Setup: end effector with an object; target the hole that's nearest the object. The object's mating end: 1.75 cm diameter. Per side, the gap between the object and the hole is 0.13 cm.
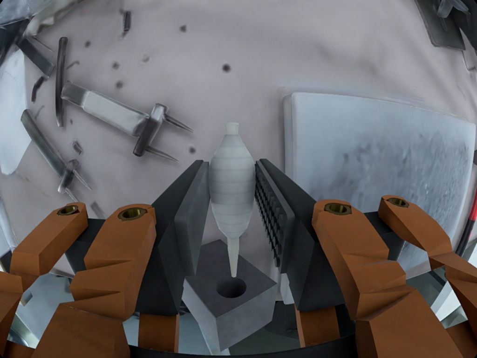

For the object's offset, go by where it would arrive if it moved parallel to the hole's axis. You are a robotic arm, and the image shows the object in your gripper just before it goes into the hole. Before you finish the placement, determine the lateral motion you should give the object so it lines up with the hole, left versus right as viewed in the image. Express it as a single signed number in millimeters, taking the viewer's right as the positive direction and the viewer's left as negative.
-1.9 mm

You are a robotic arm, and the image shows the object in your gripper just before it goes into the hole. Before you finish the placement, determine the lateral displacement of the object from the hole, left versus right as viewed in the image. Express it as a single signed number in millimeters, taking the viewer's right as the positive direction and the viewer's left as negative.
+1.9 mm

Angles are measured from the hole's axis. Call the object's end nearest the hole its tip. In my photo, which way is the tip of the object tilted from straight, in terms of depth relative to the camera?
Toward the camera

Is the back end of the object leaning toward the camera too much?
No
